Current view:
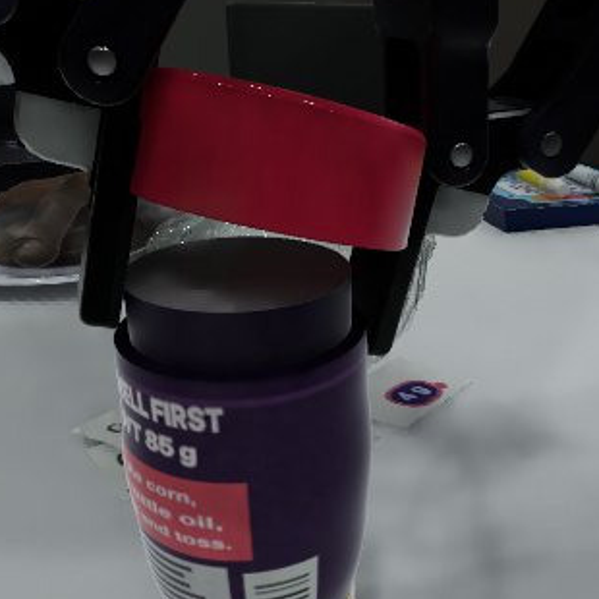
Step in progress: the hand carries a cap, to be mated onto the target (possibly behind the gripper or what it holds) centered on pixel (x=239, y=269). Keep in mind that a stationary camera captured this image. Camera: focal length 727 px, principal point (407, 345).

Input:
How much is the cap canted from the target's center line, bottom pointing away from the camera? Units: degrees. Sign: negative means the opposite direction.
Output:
-10
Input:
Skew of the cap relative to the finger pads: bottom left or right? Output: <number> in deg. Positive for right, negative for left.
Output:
0
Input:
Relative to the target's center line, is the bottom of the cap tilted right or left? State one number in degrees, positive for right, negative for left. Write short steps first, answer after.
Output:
Bottom at (271, 218)
20 mm back along its center line: (291, 107)
If it were straight, that would be at (266, 105)
The difference has a component of 26.4 px right
At about 5.77 px/mm, that's 26.4 / 5.77 = 4.6 mm
Its tail end leans asin(4.6 / 20) = 13° that way, so its bottom points left
Answer: -13
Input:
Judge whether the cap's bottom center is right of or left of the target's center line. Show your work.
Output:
Bottom at (271, 218), target at (239, 269)
Gap along the axis ≈ 9.6 mm
Pushed straight on, it lands at (274, 267)
Its miss has a component of 34.6 px right
Scale that way ≈ 5.39 px/mm
Offset = 34.6 / 5.39 = 6.4 mm
Answer: right
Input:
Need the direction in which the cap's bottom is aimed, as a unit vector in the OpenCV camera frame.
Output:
[-0.22, 0.95, 0.21]
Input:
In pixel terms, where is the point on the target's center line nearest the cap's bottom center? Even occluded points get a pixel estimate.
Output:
(236, 219)
